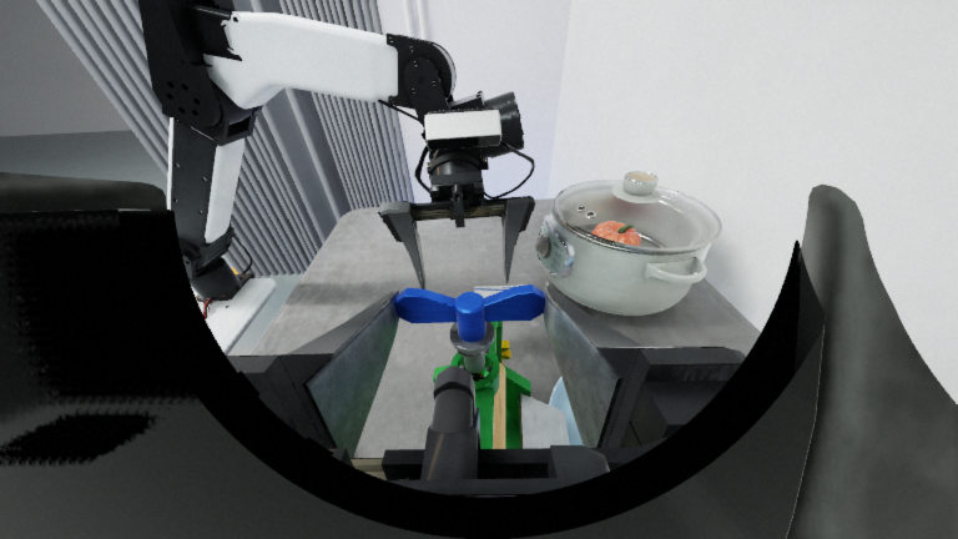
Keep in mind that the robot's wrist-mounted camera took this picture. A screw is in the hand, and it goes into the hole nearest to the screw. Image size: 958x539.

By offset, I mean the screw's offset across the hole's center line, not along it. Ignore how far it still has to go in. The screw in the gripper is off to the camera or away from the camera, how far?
To the camera, 2.0 mm.

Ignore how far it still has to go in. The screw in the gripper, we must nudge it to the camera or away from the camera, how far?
Away from the camera, 2.0 mm.

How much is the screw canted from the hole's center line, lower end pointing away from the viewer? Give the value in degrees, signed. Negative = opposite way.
-2
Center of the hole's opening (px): (475, 364)
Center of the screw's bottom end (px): (474, 365)
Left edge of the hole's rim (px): (458, 366)
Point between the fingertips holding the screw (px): (470, 296)
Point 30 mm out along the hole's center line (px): (472, 333)
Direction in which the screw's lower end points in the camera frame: [0.04, 0.80, 0.60]
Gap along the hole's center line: 2.7 mm
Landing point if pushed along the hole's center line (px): (475, 367)
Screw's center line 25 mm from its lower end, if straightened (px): (473, 339)
